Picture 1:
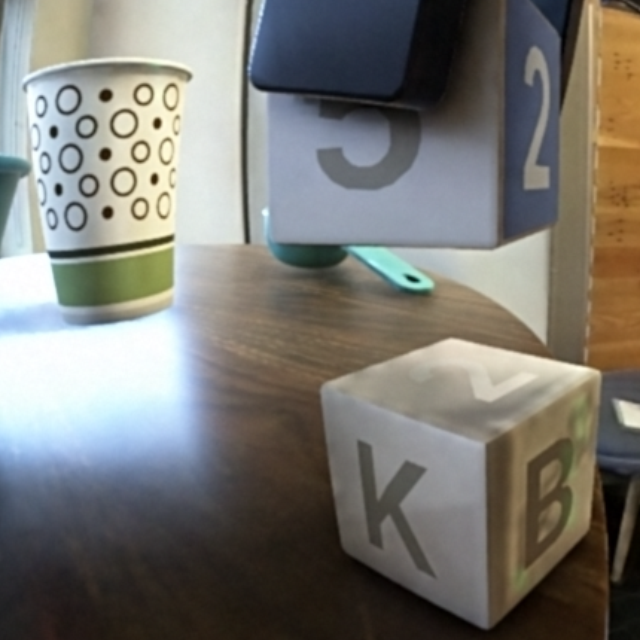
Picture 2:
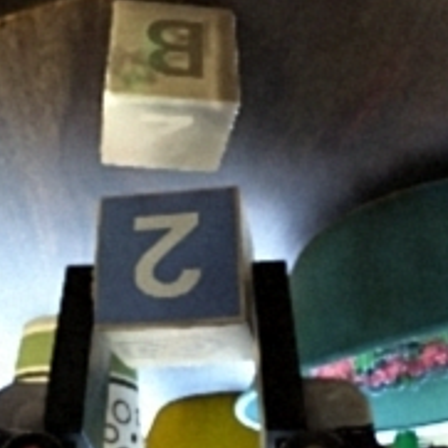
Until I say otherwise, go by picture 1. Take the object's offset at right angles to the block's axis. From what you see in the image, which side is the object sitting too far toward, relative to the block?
The left
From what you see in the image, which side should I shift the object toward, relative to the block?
The right
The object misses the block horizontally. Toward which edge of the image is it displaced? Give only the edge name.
left
